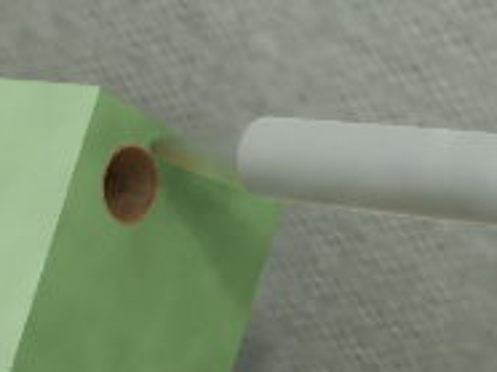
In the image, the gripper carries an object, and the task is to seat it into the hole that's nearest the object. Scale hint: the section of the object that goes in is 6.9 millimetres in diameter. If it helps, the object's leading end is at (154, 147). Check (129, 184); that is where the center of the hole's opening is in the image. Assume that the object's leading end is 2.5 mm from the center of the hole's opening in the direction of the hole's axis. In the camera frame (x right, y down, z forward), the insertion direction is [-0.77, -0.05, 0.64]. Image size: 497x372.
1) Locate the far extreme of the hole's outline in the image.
(155, 186)

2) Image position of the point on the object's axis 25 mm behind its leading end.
(299, 161)

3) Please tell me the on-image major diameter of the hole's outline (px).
77

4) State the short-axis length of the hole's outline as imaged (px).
52

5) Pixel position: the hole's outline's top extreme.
(133, 146)

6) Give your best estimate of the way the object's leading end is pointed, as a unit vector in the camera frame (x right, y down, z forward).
[-0.76, -0.06, 0.64]

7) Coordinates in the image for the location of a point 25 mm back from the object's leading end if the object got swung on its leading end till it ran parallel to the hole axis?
(300, 160)

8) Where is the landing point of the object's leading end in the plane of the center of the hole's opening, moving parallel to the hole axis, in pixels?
(139, 146)

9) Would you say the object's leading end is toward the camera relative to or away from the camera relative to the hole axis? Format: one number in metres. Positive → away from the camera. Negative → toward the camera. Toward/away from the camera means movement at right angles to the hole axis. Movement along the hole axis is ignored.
0.0012

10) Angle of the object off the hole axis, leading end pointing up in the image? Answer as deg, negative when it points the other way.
0

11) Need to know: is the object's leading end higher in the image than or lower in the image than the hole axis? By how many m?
0.0051 m higher
